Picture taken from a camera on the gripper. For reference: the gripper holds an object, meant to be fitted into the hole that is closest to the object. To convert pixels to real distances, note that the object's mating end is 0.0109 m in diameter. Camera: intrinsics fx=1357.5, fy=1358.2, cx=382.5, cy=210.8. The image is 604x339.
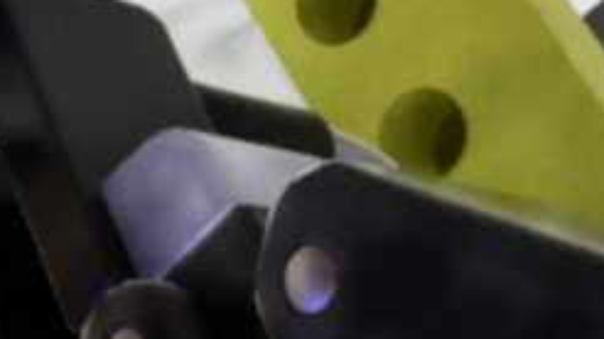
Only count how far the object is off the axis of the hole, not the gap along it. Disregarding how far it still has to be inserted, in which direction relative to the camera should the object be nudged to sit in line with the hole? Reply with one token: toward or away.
toward
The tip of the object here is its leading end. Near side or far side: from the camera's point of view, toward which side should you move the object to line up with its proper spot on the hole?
Near side
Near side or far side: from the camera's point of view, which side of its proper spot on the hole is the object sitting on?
Far side
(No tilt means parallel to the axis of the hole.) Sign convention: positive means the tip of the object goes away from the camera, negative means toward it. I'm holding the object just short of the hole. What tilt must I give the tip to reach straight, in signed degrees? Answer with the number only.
12
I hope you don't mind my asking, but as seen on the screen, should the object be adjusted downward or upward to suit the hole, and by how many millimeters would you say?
Upward, 6.2 mm
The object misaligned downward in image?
Yes
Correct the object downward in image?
No
